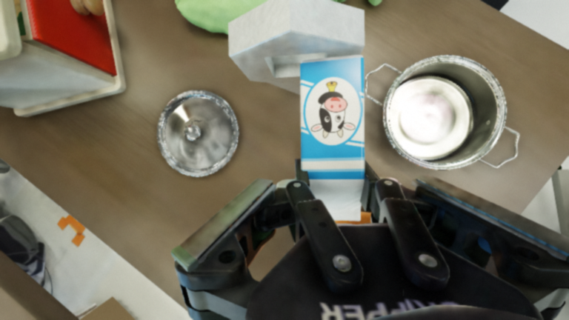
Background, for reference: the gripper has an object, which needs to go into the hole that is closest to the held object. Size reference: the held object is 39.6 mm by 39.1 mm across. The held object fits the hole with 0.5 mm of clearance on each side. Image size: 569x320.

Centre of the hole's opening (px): (297, 66)
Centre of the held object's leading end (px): (330, 68)
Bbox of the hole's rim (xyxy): [263, 52, 327, 77]
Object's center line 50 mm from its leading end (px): (331, 139)
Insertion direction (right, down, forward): [-0.02, -1.00, -0.02]
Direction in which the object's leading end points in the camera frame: [-0.01, -1.00, 0.00]
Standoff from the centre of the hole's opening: 2.8 mm
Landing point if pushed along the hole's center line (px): (330, 64)
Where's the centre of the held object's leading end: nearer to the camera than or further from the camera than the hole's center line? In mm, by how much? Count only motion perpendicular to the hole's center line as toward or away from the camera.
Nearer, 1.0 mm
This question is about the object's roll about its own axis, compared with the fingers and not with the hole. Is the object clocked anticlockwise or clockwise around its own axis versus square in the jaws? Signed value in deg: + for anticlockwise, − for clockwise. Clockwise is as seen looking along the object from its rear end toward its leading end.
10
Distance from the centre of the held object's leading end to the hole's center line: 23.7 mm
